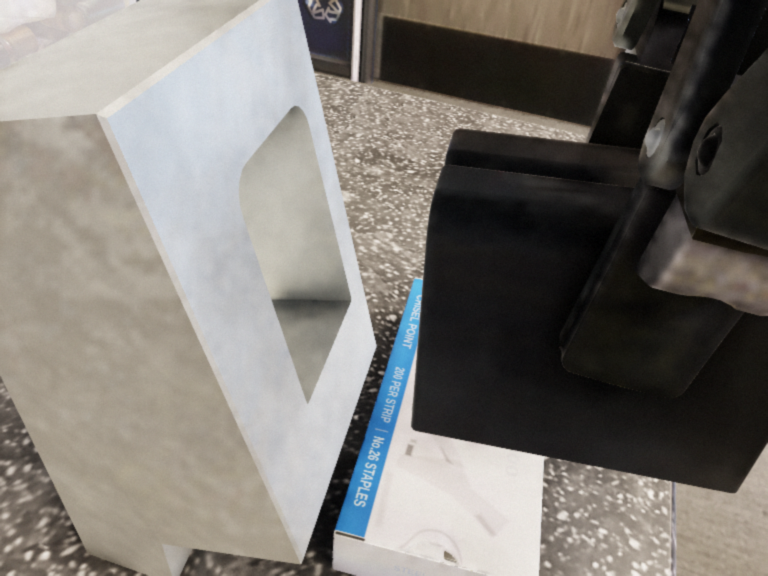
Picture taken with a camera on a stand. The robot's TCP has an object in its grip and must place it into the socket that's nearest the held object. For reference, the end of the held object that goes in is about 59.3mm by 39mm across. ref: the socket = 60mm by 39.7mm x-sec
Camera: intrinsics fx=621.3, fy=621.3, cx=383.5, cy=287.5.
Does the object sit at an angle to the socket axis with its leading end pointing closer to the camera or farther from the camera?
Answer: Closer
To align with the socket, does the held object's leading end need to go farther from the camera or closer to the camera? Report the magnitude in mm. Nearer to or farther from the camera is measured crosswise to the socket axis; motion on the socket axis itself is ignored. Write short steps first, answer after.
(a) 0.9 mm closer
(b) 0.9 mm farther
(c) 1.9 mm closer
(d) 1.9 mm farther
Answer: Leading end at [430, 277], socket at [304, 253]
Gap along the axis ≈ 29.4 mm
Pushed straight in, it lands at [308, 276]
Its miss has a component of 3.3 px farther from the camera
Scale that way ≈ 1.7 px/mm
Offset = 3.3 / 1.7 = 1.9 mm
So: c
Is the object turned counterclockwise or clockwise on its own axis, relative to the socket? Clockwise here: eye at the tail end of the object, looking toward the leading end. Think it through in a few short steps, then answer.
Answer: Across its leading end, its midline runs from [422, 371] to [441, 155]
Matched to the socket, that would run from [423, 369] to [440, 157]
So it's rolled about 2° clockwise
So: Clockwise
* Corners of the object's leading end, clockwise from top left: [454, 117], [434, 322], [407, 430], [424, 204]
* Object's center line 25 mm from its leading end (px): [544, 294]
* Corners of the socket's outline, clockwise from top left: [301, 95], [352, 300], [307, 405], [229, 179]
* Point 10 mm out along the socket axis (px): [345, 253]
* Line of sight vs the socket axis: 67°
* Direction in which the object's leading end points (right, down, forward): [-0.98, -0.15, 0.16]
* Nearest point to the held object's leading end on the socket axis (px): [428, 253]
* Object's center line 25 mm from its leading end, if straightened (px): [546, 278]
